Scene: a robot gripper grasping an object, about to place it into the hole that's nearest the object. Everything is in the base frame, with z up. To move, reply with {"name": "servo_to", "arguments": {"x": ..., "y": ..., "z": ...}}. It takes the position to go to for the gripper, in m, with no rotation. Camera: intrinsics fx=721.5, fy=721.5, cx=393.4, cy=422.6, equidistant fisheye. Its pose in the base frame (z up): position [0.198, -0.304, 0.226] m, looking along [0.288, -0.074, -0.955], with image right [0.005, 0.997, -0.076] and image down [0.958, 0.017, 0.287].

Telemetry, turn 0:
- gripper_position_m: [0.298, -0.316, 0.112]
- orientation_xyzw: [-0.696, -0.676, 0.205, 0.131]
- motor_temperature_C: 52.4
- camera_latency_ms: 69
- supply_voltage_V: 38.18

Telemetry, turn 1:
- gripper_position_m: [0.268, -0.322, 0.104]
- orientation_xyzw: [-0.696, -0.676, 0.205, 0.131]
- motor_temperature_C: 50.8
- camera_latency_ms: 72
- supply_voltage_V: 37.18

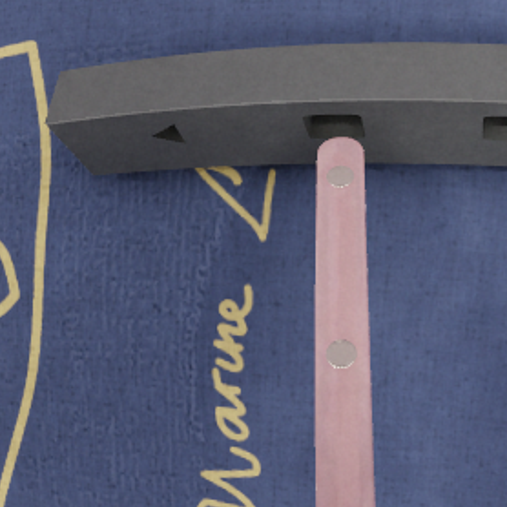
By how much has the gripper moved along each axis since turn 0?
[-0.030, -0.006, -0.008]

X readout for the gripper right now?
0.268 m

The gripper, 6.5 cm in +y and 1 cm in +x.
{"name": "servo_to", "arguments": {"x": 0.278, "y": -0.257, "z": 0.104}}

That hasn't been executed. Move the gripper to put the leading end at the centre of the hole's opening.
{"name": "servo_to", "arguments": {"x": 0.262, "y": -0.325, "z": 0.095}}
